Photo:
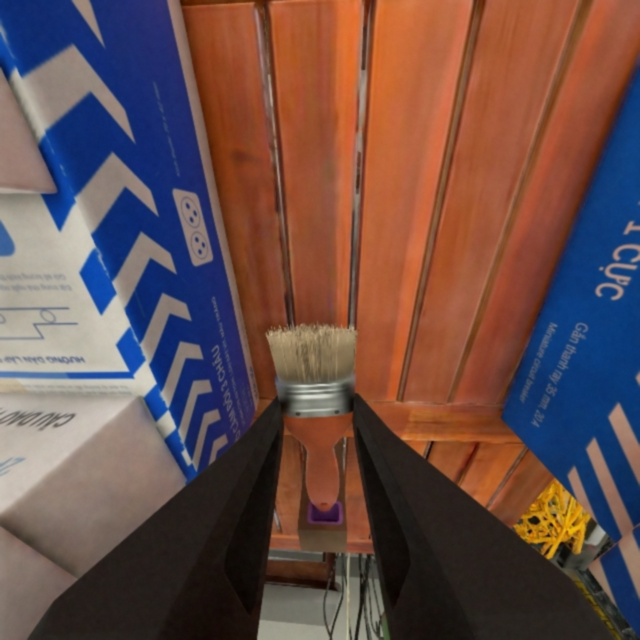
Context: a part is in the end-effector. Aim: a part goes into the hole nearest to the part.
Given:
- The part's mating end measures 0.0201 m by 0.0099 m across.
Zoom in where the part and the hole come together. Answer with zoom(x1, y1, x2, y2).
zoom(270, 420, 390, 540)
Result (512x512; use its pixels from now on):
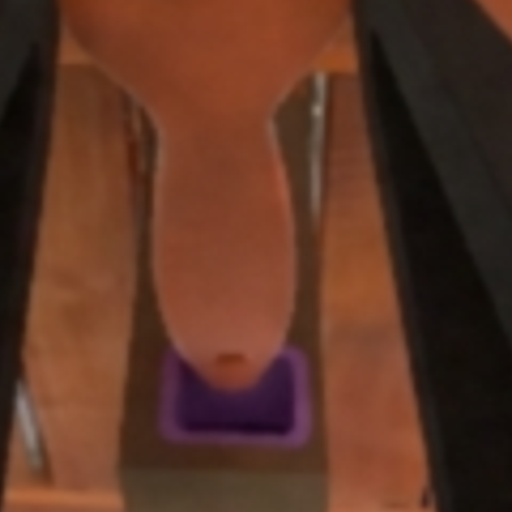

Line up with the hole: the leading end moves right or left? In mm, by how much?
0 mm

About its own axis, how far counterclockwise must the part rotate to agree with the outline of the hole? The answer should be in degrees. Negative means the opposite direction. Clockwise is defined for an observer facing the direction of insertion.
-4

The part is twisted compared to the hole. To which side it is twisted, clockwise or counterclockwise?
Counterclockwise

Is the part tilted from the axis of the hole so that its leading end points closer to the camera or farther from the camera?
Farther

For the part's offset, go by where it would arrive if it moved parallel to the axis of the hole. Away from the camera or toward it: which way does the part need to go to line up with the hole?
toward

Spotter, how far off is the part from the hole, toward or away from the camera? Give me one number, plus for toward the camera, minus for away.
-3 mm

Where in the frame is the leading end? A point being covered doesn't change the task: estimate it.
(232, 366)

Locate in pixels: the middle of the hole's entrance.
(234, 392)

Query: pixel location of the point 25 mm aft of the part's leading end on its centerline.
(228, 302)

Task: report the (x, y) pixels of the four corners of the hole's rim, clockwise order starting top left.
(178, 352), (292, 356), (295, 435), (173, 431)

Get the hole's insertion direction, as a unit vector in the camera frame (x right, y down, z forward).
[0.04, 0.90, 0.43]

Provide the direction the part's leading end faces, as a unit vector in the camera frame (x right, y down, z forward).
[0.04, 0.87, 0.49]

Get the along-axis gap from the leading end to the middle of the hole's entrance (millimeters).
2

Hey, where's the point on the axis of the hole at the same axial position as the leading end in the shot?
(234, 388)
